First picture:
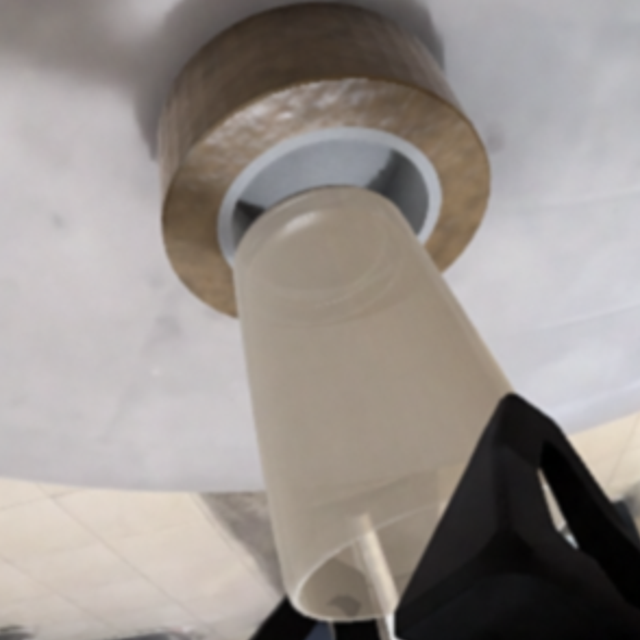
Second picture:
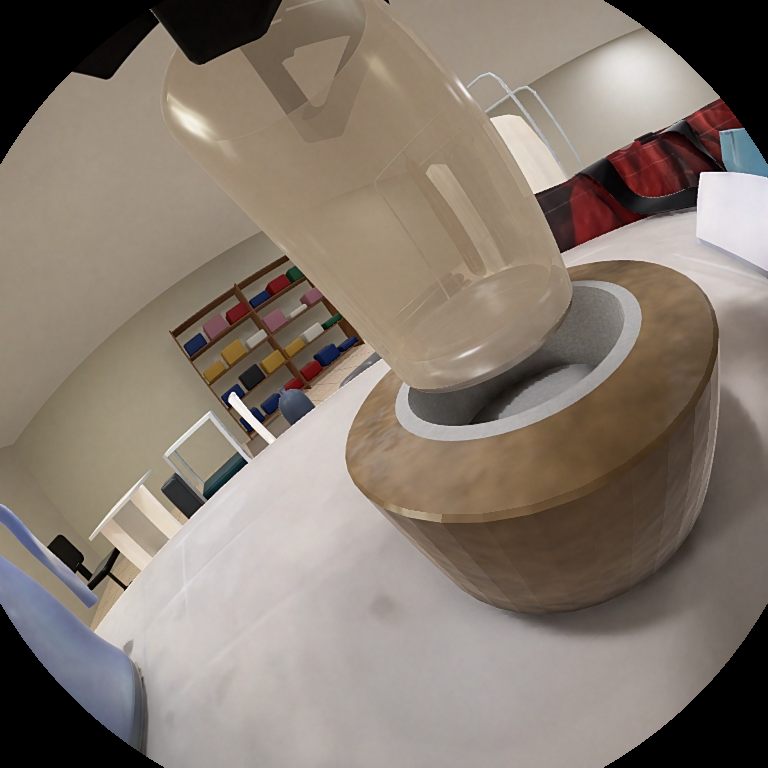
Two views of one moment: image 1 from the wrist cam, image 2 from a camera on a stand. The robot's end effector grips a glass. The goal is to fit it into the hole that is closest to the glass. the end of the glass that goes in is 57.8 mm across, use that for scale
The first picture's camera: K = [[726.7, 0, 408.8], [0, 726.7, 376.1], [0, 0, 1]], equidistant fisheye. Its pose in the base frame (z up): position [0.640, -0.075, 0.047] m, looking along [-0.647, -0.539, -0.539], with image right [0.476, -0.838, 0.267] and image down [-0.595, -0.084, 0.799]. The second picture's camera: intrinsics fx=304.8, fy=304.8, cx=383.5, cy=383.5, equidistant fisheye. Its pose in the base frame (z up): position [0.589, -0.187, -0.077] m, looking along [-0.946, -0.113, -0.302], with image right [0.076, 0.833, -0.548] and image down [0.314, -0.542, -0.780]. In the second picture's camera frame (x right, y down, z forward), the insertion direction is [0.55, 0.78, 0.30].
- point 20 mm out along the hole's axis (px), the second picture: (470, 269)
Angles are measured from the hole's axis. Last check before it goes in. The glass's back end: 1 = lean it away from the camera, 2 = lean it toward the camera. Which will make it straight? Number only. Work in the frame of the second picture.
1
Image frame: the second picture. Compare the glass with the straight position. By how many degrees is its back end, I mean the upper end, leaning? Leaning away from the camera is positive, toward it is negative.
-3°
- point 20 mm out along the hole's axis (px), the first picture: (346, 269)
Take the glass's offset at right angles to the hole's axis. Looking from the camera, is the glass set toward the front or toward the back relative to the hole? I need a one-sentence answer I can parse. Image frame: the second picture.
It is set toward the back.
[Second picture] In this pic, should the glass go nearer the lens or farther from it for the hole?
Nearer
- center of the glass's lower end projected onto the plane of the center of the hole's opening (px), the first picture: (318, 247)
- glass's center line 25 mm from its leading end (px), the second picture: (437, 253)
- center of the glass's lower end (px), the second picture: (486, 331)
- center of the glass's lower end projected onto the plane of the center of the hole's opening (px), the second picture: (489, 335)
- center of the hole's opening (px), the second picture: (508, 341)
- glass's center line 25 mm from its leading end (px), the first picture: (342, 312)
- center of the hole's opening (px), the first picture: (331, 220)
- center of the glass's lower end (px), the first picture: (319, 251)
